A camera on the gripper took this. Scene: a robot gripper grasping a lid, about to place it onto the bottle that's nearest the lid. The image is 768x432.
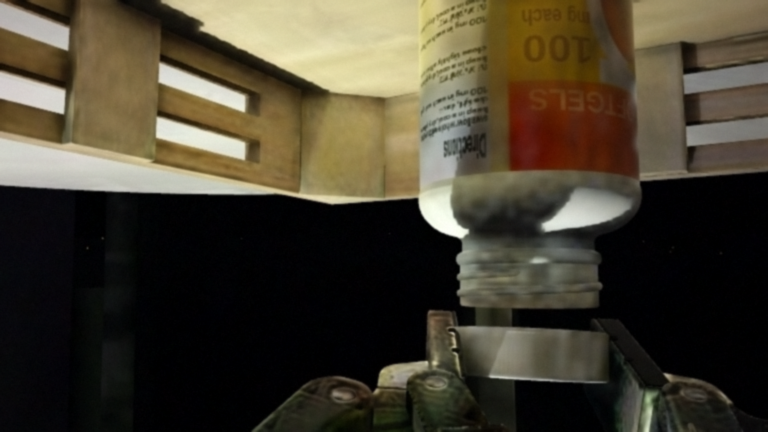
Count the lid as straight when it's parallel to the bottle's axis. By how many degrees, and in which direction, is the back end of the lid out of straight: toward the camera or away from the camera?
6°, toward the camera
